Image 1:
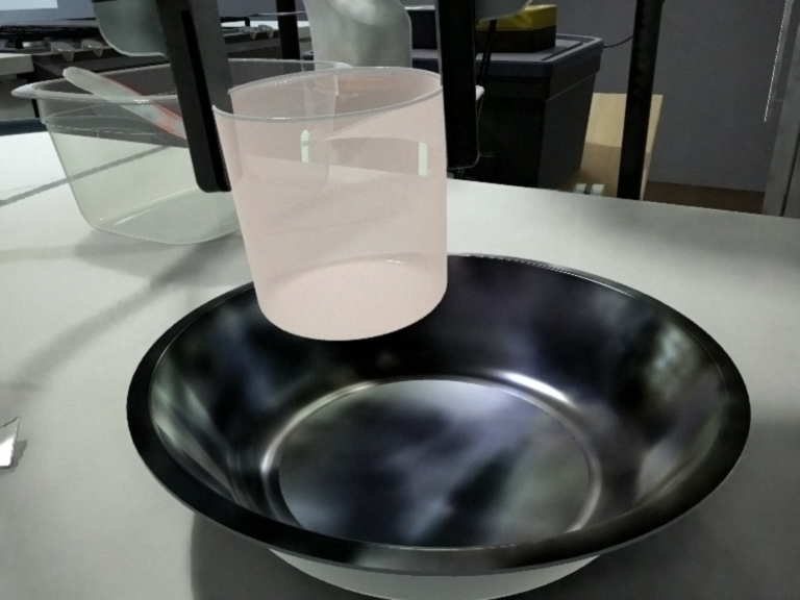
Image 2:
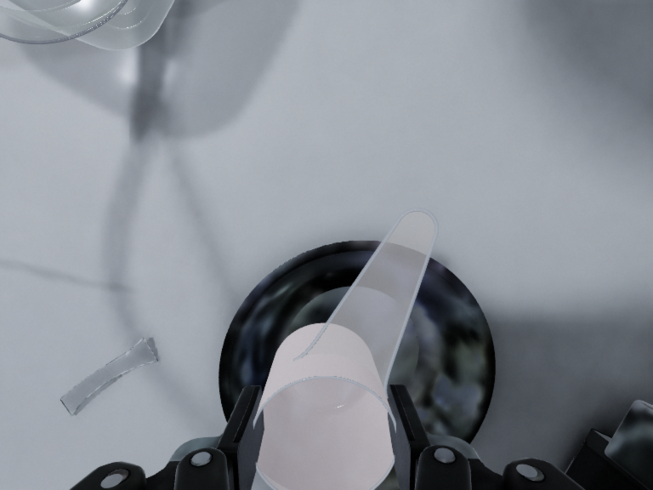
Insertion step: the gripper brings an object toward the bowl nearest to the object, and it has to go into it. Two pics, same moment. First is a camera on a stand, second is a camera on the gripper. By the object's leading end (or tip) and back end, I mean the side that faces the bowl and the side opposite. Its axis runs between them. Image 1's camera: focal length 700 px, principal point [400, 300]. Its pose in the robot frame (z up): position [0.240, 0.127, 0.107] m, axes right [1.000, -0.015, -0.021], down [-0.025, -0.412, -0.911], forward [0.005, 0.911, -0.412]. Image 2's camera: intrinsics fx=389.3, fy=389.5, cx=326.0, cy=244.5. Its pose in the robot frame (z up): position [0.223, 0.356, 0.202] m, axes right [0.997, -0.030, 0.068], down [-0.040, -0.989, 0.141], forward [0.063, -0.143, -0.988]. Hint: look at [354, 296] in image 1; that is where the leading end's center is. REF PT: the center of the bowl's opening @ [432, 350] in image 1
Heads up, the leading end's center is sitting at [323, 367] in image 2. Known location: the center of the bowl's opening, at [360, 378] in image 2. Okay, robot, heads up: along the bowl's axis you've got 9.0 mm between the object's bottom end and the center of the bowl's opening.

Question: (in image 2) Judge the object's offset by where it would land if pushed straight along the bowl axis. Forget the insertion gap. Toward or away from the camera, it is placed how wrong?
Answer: Too much toward the camera

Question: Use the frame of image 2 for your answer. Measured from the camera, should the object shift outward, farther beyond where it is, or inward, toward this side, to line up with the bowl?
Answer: Outward

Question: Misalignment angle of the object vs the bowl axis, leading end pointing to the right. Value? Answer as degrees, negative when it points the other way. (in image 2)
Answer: 3.8

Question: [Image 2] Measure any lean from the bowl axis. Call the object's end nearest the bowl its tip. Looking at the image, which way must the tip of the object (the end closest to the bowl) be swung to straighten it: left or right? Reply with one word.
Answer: left

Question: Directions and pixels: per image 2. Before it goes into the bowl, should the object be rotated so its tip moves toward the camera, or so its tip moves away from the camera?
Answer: It should be rotated so its tip moves away from the camera.

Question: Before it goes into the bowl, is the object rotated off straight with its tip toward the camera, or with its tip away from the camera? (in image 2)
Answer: It's rotated with its tip toward the camera.

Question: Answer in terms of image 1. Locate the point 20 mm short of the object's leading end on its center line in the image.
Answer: [344, 217]

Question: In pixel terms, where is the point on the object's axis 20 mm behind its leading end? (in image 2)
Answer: [323, 393]

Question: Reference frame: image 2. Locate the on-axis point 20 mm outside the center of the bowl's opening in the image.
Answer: [368, 401]

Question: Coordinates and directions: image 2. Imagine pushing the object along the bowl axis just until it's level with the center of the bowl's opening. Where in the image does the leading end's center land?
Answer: [322, 358]

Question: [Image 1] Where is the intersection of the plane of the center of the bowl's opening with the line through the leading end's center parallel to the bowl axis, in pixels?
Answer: [356, 330]
